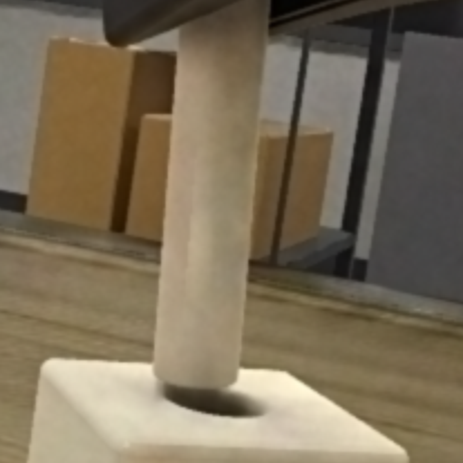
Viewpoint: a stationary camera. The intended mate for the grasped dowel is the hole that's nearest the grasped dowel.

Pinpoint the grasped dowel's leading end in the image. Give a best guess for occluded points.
[195, 377]
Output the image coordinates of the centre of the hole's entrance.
[216, 399]
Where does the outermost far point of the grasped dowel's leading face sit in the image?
[196, 366]
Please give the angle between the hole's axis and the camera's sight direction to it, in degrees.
75.5
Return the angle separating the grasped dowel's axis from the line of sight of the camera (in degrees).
74.2
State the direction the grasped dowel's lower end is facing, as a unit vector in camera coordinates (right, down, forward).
[-0.08, 0.99, 0.13]
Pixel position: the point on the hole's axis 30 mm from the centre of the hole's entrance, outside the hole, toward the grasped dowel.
[260, 110]
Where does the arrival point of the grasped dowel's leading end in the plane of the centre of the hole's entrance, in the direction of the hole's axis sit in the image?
[192, 392]
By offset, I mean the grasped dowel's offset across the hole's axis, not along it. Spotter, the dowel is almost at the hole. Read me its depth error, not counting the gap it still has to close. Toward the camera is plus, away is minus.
-1 mm
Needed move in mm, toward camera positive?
1 mm
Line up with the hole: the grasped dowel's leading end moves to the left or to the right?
Right
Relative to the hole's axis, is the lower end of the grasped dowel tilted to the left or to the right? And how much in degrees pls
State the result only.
3.7° right
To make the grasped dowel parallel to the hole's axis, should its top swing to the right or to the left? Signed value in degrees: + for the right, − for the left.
+3.7
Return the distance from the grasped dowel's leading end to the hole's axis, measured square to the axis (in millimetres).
3
